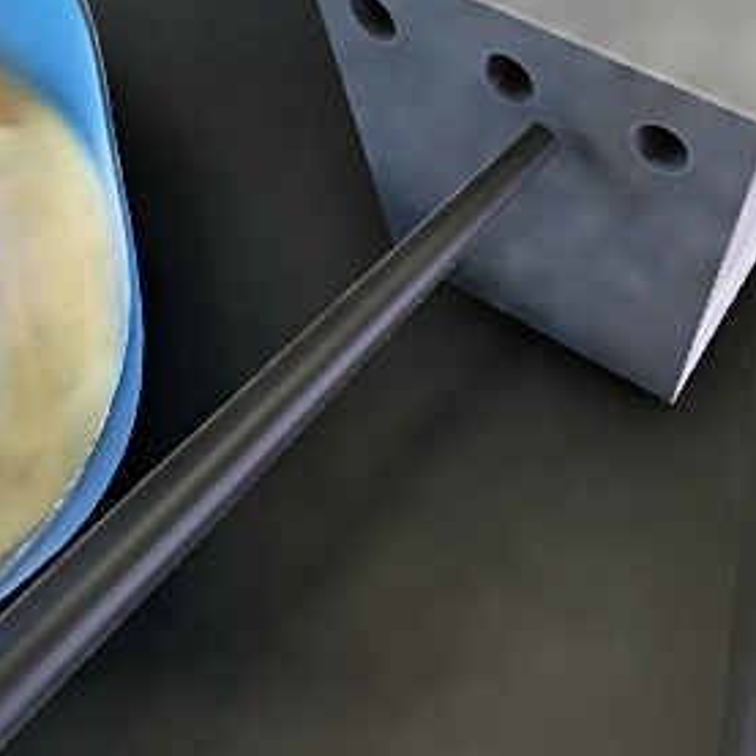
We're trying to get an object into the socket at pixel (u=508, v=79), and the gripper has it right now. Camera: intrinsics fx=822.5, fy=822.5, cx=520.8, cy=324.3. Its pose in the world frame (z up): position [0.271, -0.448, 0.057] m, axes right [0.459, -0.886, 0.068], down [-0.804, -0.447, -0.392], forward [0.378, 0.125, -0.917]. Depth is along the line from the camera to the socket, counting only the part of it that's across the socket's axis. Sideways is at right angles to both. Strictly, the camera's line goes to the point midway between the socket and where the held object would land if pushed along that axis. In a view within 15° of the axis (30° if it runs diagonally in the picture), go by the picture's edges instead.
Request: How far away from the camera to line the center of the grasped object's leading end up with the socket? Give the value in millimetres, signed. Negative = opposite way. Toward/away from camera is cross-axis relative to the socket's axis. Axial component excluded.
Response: -0.4
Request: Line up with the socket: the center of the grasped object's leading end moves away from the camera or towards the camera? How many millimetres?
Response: towards, 0.4 mm
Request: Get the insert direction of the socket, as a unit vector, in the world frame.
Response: [1.00, -0.08, 0.00]
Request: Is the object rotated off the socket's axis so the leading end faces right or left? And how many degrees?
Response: right, 7°
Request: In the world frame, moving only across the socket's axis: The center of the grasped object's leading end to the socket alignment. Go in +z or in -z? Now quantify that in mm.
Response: +z, 2.4 mm
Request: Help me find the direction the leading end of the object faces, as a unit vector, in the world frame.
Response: [0.98, -0.21, 0.01]
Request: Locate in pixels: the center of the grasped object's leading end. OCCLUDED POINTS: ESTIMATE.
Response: (549,132)
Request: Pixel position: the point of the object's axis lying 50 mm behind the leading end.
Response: (146,535)
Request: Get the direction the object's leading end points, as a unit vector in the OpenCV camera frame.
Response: [0.63, -0.70, 0.34]
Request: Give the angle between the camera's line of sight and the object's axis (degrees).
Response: 59°
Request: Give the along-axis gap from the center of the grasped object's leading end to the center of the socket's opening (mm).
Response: 1.4 mm
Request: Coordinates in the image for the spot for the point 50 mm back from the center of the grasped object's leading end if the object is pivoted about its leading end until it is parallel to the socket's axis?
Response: (204,584)
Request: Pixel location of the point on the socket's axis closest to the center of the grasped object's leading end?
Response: (501,88)
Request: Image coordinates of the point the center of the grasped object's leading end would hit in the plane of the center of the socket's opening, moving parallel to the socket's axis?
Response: (557,123)
